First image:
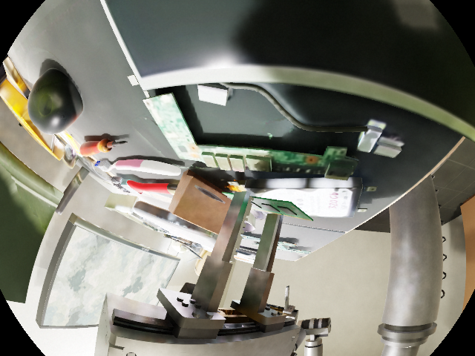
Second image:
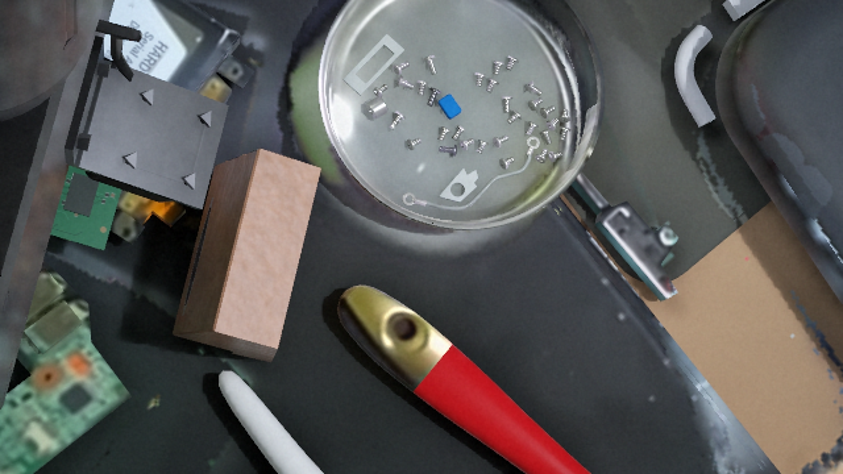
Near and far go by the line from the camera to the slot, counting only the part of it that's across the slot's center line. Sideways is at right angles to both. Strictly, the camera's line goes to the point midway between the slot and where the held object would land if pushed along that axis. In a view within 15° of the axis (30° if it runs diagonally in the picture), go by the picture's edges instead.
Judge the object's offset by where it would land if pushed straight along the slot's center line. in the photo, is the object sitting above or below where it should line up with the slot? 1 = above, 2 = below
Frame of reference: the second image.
1
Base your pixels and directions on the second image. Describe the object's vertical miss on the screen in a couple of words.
Too far up
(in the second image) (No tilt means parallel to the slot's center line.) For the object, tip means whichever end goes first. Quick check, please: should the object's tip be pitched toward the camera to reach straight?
No
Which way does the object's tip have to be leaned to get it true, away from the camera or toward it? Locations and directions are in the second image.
Away
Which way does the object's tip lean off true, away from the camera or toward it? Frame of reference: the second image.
Toward
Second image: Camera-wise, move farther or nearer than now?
Nearer
